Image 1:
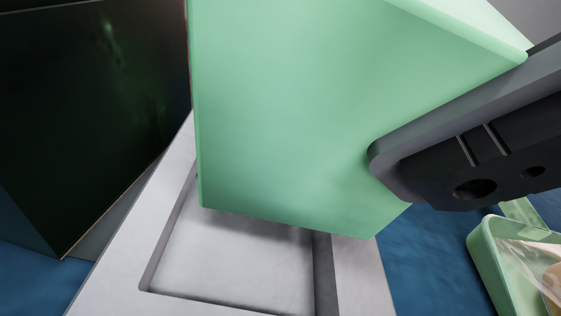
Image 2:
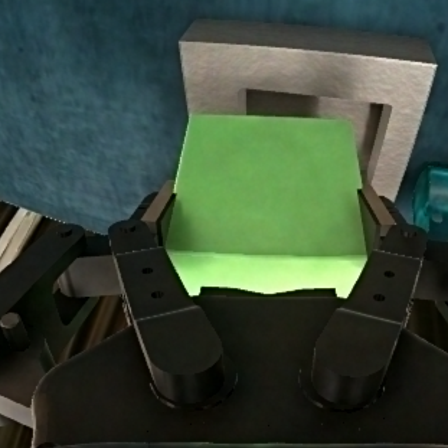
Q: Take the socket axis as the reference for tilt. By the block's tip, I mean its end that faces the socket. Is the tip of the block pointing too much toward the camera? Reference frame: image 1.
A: No
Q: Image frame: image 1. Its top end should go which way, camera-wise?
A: Away from the camera.
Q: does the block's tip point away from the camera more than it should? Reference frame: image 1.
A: yes
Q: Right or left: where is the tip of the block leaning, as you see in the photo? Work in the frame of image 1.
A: right
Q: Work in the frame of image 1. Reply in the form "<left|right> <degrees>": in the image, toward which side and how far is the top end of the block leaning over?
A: left 4
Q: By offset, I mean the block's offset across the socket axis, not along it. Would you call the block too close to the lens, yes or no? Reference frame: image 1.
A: No
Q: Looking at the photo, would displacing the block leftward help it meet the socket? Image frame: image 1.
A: Yes
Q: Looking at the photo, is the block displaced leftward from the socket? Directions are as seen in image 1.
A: No
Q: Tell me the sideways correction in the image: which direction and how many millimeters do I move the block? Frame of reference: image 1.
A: Left, 2 mm
